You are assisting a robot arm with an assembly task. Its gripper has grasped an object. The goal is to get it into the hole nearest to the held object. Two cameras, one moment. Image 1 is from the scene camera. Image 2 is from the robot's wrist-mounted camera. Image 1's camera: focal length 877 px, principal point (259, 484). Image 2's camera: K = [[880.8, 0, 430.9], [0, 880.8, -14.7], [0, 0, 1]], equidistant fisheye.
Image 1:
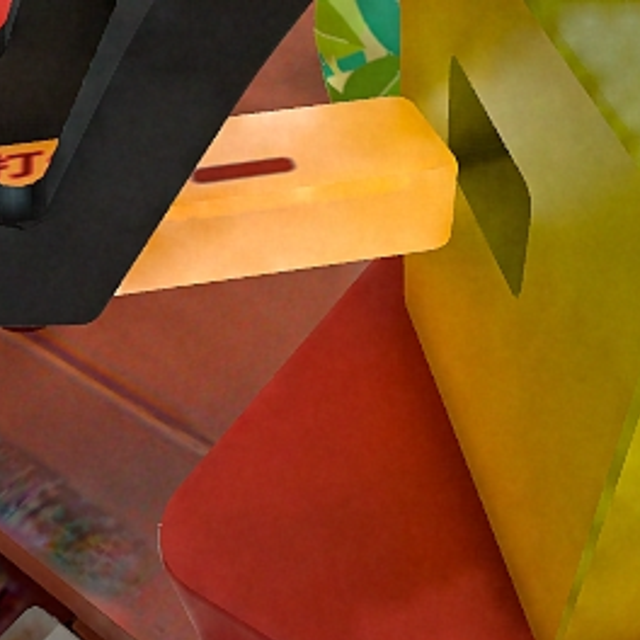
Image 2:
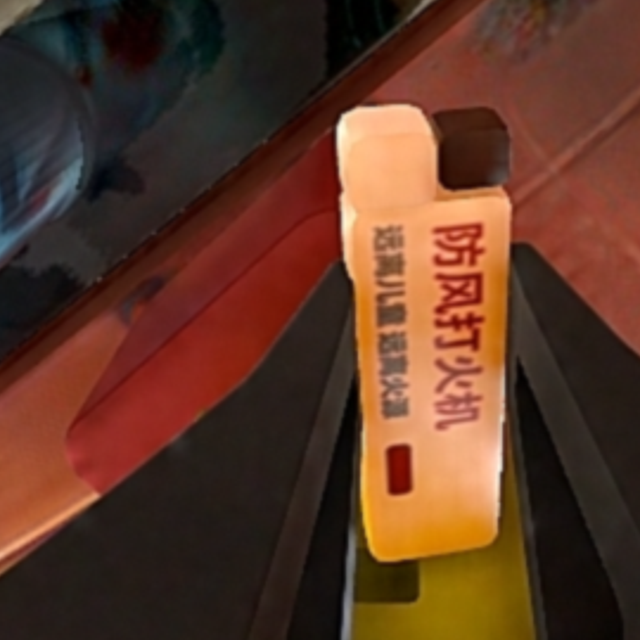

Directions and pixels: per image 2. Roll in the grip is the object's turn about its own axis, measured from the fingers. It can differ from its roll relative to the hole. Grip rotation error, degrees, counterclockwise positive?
+10°

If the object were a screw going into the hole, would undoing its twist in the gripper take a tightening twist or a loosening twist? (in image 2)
It would take a tightening twist of 10 degrees.

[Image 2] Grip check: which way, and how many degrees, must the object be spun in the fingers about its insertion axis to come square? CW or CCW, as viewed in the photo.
CW 10°

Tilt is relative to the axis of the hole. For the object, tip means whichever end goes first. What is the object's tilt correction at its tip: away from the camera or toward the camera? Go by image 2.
The tip needs 7° toward the camera.

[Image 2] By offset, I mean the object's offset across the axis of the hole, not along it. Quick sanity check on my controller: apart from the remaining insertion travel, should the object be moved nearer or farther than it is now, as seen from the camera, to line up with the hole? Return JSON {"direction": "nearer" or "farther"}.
{"direction": "nearer"}

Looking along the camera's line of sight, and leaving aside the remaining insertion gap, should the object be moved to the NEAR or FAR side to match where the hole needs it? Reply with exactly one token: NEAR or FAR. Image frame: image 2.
NEAR

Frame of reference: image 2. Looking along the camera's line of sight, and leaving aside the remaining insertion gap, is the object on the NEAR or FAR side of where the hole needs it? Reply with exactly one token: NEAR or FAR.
FAR

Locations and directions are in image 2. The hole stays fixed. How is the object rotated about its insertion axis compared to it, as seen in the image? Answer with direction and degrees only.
counterclockwise 11 degrees

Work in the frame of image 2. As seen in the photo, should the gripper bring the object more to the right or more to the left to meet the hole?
It should bring it more to the left.

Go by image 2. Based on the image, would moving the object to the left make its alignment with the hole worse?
No

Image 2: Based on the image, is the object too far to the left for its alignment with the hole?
No
